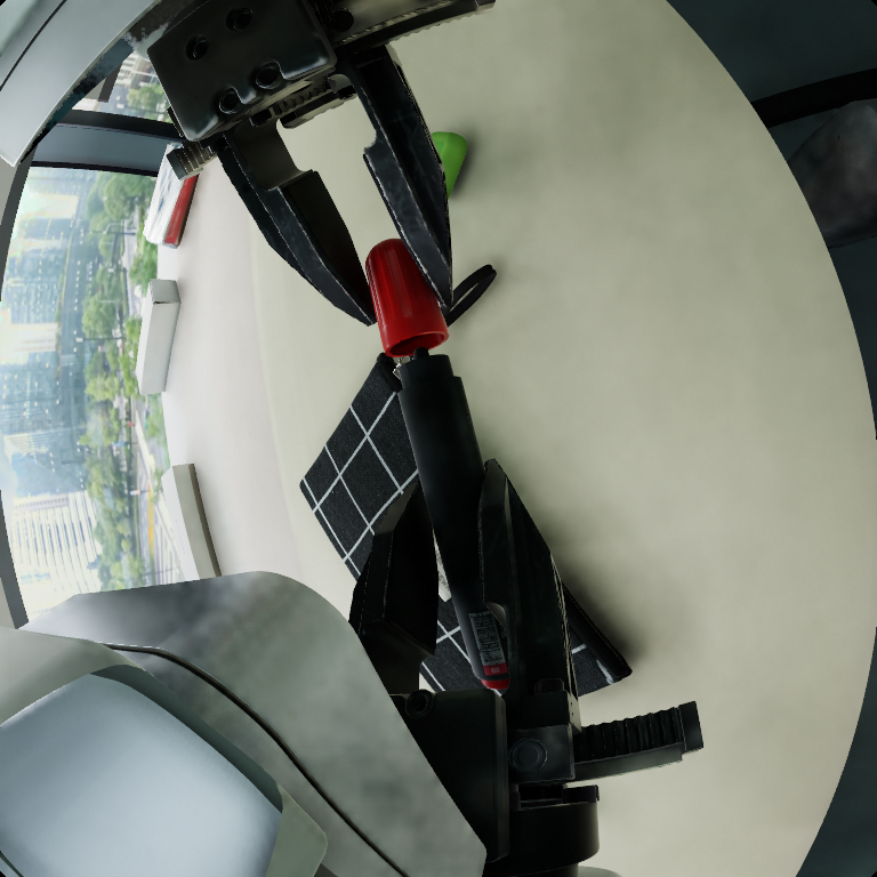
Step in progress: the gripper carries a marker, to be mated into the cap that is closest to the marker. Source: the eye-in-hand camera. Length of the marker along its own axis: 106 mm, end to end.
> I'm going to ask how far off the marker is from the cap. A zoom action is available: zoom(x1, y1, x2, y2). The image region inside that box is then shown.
zoom(280, 280, 500, 500)
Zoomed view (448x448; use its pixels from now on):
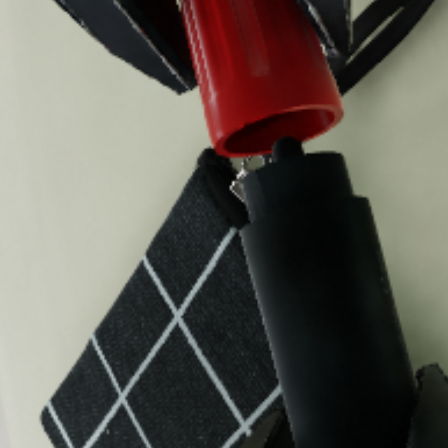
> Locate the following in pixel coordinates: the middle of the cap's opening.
(279, 131)
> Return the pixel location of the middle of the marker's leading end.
(283, 136)
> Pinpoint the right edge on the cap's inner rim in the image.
(335, 116)
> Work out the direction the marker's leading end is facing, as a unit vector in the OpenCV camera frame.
[-0.25, -0.97, 0.05]
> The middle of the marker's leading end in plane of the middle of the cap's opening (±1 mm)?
yes
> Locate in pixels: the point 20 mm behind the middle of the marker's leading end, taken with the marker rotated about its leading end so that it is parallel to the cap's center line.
(321, 267)
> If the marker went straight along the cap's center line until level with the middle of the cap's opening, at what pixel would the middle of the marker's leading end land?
(282, 134)
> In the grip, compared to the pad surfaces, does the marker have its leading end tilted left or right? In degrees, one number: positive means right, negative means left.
1
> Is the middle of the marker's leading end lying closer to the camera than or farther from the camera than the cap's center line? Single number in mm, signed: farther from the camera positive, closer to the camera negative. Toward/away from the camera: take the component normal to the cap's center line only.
1.6
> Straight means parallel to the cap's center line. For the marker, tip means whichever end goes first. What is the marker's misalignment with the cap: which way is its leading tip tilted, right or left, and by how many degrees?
Right, 2 degrees
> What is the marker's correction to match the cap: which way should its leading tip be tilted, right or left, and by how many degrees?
Left, 2 degrees
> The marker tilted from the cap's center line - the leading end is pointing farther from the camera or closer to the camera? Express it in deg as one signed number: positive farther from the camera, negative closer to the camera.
-1
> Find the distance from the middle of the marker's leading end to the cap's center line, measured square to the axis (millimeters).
1.7
